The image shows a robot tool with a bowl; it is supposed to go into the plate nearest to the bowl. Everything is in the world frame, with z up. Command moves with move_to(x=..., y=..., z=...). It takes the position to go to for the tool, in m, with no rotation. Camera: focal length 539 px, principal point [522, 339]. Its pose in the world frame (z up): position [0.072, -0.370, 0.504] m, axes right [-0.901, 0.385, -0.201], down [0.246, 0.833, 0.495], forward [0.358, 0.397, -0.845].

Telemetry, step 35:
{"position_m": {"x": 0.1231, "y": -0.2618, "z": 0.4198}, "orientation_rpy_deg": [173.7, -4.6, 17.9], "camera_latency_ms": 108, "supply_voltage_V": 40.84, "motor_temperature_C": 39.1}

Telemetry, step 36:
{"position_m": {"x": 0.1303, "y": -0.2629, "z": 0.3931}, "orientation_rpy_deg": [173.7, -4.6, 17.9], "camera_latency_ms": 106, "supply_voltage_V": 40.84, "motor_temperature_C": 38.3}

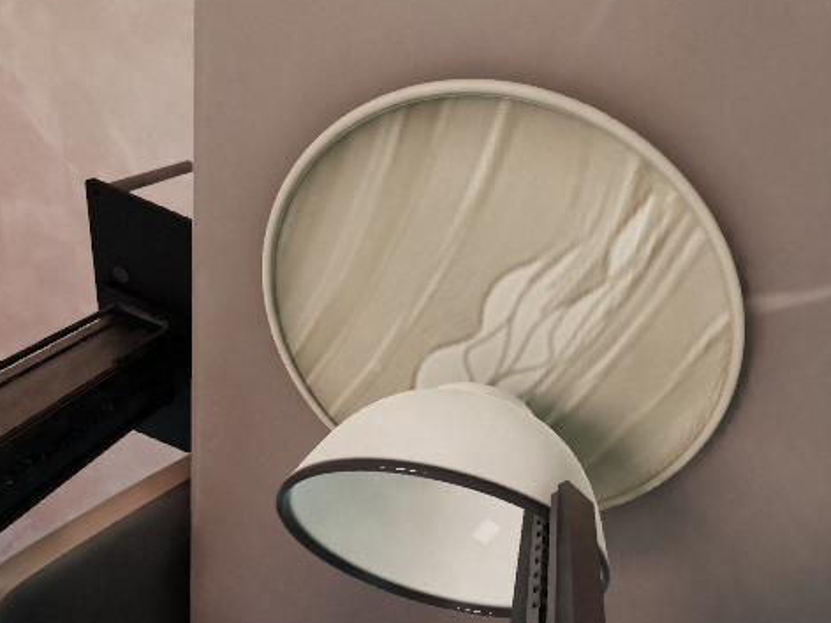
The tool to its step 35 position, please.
move_to(x=0.1231, y=-0.2618, z=0.4198)

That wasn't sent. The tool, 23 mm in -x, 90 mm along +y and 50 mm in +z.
move_to(x=0.1073, y=-0.1729, z=0.4431)
